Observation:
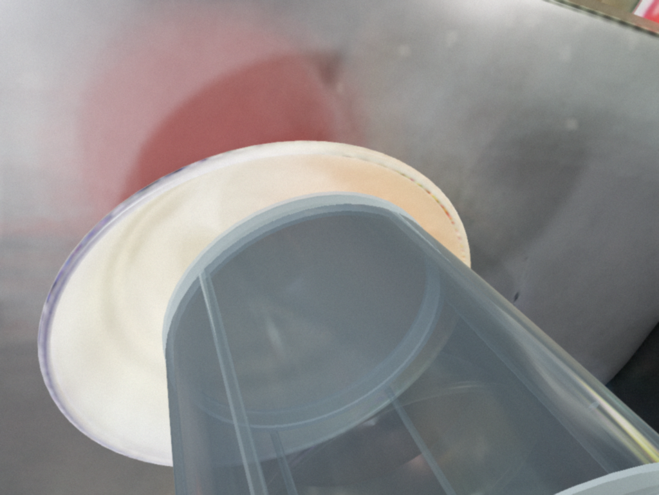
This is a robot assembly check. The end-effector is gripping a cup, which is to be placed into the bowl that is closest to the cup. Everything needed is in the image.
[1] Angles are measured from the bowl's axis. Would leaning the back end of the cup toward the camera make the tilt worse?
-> Yes
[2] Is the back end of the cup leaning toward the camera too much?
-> Yes
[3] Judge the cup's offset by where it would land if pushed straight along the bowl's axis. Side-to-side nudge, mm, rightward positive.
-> -16.5 mm
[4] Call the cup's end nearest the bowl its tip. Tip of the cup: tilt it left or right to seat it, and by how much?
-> Right by 3°
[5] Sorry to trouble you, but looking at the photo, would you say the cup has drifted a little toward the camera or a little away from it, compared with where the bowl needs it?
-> toward
